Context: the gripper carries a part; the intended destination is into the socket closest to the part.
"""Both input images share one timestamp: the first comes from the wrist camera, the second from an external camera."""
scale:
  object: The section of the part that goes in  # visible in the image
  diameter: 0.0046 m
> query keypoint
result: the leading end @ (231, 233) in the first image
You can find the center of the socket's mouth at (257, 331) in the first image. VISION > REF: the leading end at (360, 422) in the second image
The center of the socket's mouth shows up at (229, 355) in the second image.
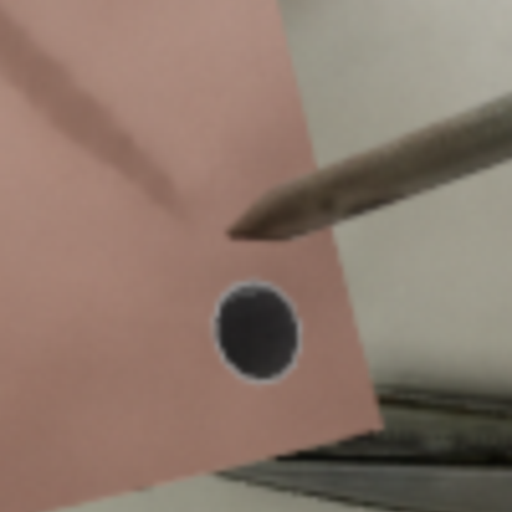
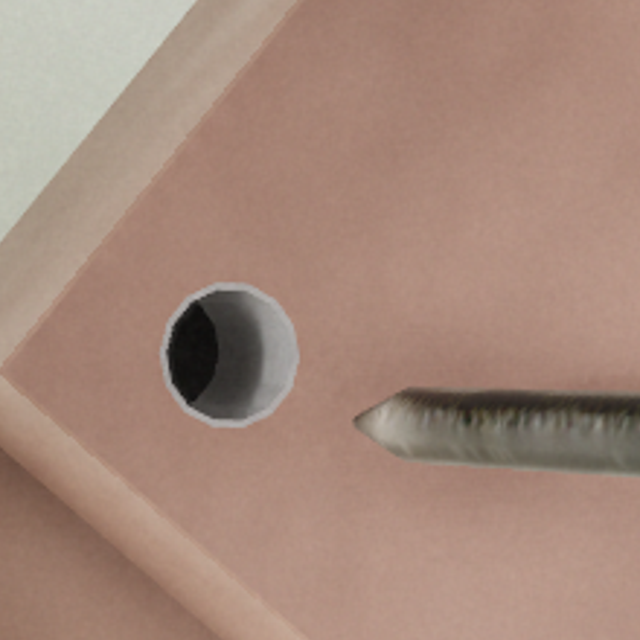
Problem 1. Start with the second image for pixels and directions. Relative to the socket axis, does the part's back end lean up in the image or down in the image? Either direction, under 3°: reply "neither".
neither

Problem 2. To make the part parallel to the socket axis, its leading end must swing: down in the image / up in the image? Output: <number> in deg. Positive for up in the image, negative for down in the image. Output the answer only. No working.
1

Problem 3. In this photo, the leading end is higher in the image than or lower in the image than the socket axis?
lower

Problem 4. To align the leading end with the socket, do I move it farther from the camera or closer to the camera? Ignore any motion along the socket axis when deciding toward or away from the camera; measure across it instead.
closer

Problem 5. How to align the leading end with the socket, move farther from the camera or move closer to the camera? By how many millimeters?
8 mm closer

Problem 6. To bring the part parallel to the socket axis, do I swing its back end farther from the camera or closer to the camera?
closer

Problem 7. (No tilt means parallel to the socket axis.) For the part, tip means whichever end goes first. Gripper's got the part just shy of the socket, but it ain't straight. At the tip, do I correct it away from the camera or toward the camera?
Away
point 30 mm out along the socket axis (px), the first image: (469, 278)
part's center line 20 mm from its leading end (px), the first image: (353, 186)
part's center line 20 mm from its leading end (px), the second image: (499, 428)
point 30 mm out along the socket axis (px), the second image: (404, 367)
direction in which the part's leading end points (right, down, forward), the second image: [-0.30, -0.11, 0.95]
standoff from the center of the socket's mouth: 2 mm
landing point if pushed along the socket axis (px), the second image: (346, 420)
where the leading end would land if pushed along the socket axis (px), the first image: (215, 237)

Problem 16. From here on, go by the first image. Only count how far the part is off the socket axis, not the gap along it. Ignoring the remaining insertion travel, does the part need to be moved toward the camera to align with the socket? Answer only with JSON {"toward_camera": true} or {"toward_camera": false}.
{"toward_camera": false}

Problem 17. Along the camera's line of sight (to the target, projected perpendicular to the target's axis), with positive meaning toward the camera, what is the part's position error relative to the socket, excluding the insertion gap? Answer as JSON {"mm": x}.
{"mm": 1}
